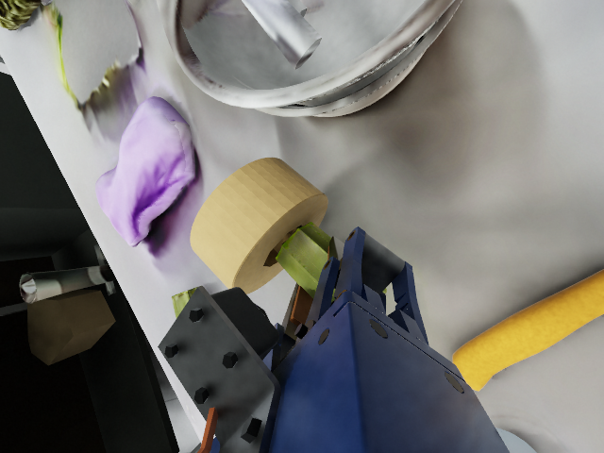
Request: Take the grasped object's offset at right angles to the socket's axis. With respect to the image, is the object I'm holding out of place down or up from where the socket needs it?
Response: up
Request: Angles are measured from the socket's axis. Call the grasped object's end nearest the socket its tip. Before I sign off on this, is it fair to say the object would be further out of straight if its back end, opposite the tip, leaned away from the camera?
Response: No
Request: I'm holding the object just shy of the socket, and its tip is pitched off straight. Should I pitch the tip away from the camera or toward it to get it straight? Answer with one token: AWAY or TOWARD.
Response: TOWARD
